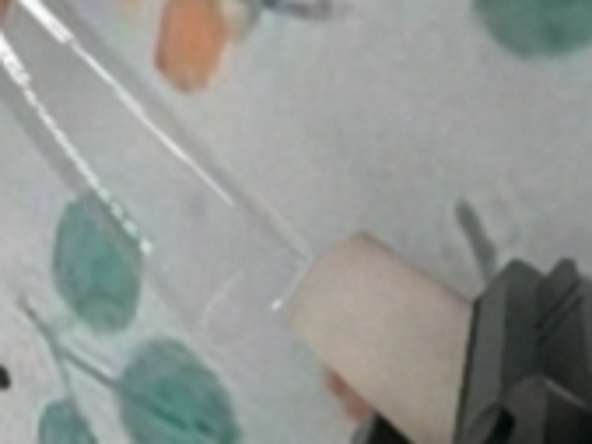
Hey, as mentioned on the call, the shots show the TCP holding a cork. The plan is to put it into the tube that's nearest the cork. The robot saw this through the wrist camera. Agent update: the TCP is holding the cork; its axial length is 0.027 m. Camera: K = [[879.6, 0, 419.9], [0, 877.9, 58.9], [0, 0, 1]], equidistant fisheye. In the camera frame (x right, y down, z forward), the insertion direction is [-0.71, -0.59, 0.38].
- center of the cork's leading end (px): [326, 278]
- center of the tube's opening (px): [256, 298]
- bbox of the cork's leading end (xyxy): [283, 228, 367, 325]
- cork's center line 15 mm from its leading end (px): [416, 349]
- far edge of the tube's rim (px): [272, 312]
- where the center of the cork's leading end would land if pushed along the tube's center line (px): [302, 254]

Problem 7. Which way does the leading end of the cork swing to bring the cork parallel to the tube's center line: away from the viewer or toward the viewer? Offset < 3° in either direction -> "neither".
neither

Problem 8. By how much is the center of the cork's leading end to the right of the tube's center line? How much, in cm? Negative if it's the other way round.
+0.84

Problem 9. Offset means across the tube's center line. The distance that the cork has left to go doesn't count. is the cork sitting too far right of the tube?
yes
